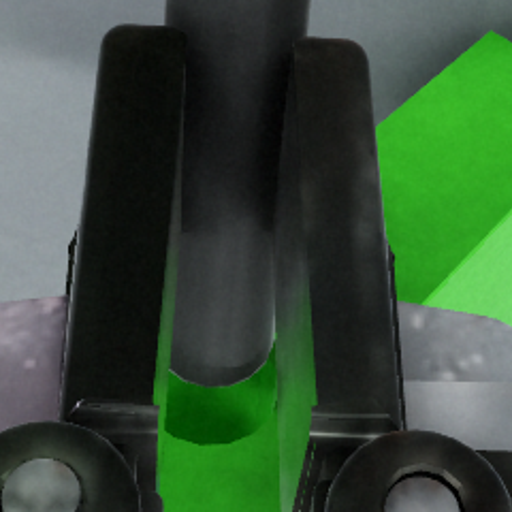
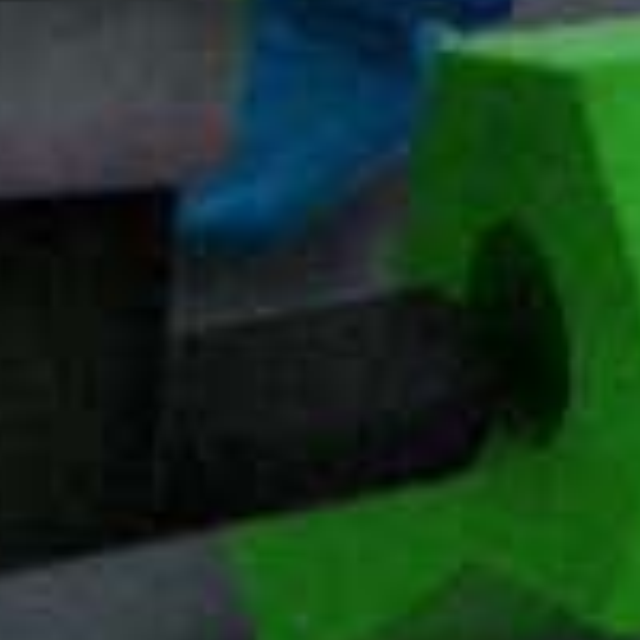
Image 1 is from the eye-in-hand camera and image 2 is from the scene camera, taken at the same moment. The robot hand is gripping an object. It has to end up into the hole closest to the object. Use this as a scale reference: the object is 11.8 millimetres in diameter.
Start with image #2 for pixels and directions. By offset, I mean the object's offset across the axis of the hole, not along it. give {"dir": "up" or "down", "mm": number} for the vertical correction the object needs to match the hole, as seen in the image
{"dir": "up", "mm": 1.8}
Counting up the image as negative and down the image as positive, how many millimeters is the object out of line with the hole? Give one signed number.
+1.8 mm
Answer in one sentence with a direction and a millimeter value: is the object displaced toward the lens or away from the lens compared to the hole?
It is displaced 1.4 mm away from the lens.
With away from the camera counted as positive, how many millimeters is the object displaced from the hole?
1.4 mm
